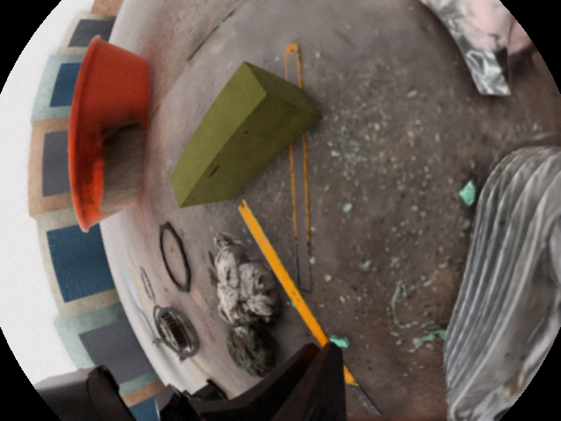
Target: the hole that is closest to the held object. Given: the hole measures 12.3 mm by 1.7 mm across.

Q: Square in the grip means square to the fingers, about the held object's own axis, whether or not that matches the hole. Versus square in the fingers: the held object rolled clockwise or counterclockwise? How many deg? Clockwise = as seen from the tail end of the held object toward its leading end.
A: counterclockwise, 9°
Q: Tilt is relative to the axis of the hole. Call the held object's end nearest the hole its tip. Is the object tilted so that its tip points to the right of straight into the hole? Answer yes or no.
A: no
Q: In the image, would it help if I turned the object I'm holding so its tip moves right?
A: Yes
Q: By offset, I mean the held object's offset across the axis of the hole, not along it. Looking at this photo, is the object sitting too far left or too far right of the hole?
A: It's sitting too far right.
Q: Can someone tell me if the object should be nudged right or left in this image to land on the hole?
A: It should be nudged left.
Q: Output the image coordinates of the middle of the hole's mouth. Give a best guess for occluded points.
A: (213, 171)
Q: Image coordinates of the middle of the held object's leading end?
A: (241, 203)
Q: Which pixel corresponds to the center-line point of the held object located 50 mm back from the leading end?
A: (287, 281)
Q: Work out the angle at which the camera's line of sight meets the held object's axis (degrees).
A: 74°
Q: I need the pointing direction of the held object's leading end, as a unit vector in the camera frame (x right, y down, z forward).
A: [-0.51, -0.85, 0.16]
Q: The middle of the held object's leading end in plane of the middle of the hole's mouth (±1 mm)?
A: no
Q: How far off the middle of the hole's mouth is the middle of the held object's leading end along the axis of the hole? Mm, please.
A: 25.2 mm
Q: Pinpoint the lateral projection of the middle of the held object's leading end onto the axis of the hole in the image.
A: (229, 208)
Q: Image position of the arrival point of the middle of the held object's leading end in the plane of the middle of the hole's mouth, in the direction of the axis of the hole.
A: (225, 166)
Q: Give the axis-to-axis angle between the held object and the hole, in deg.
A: 5°
